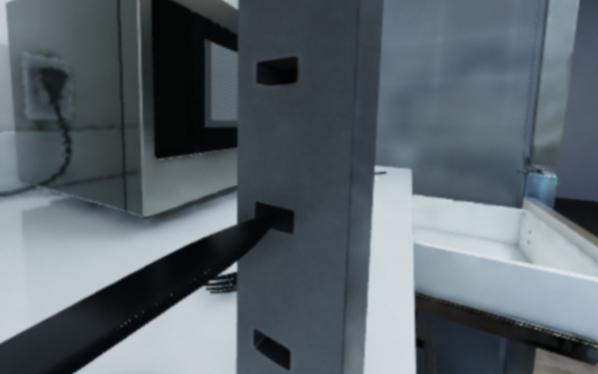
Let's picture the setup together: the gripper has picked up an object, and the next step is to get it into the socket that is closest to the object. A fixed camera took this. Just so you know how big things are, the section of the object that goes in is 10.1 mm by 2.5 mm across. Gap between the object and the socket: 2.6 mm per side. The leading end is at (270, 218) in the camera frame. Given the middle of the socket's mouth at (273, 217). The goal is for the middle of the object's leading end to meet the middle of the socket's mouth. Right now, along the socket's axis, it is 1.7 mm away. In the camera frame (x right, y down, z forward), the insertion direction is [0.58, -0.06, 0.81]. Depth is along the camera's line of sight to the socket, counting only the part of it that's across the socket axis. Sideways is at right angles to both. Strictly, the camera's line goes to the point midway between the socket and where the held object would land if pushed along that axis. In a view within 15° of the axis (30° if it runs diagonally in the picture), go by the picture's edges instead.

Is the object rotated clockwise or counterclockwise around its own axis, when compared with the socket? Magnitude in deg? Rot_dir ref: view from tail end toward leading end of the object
counterclockwise, 2°

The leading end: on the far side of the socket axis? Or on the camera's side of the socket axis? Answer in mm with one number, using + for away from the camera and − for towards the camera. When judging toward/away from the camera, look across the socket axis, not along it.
0

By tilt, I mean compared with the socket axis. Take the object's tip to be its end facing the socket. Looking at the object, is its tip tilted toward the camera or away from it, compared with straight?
away

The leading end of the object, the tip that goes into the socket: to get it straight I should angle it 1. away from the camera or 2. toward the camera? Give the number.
2

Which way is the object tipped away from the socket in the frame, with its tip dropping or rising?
rising

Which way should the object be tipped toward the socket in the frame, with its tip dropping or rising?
dropping

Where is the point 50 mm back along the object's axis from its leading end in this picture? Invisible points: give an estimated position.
(99, 323)

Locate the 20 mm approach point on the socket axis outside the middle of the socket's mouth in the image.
(228, 239)

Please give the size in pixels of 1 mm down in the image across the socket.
3.2

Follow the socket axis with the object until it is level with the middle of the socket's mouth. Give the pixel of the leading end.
(273, 216)
